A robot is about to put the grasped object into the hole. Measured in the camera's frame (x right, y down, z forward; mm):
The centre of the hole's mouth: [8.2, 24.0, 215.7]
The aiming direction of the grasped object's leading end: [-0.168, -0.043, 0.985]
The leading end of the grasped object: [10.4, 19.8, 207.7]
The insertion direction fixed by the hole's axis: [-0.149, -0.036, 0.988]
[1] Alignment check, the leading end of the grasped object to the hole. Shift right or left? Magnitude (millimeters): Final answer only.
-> left, 1 mm
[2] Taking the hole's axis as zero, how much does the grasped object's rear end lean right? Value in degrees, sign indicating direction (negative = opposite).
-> 1
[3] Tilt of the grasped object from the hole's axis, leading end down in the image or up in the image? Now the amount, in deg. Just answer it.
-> 0 degrees
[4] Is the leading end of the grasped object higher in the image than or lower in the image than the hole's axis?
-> higher
